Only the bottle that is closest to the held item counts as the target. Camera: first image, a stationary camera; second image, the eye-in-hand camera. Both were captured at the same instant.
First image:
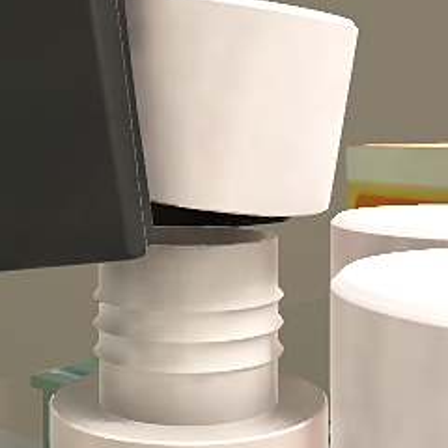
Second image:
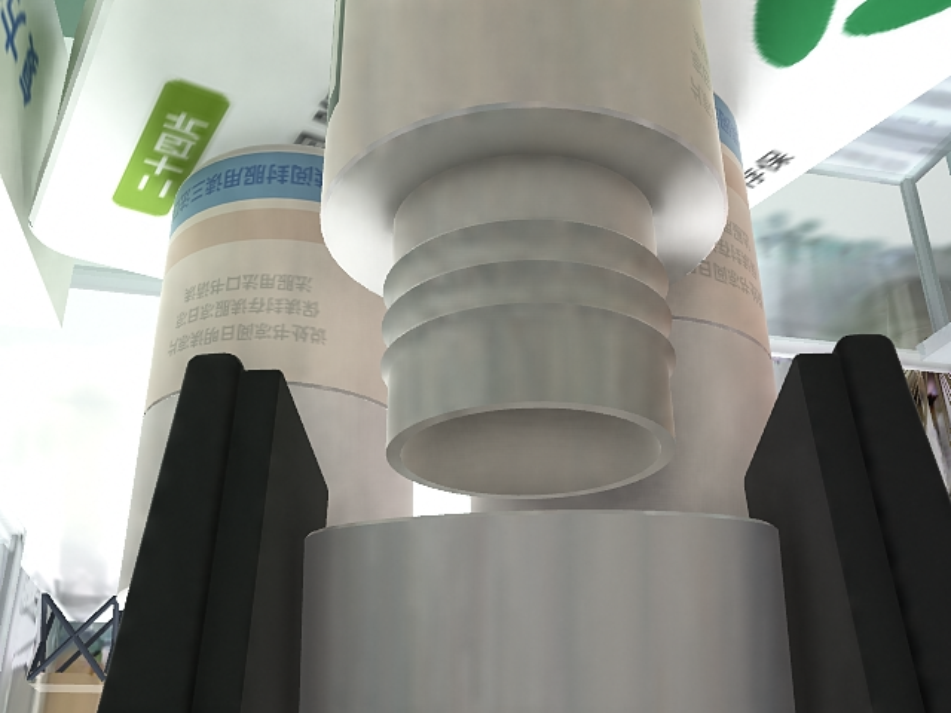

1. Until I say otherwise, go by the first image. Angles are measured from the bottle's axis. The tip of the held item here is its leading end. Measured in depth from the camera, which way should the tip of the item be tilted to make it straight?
Toward the camera

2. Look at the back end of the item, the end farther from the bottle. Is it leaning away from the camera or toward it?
Toward it

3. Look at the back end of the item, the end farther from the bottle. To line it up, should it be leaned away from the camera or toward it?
Away

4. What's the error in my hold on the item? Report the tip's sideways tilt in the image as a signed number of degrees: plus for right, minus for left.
-9°

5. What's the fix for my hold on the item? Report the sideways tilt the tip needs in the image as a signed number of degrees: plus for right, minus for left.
9°

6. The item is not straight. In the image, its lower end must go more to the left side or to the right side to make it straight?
right
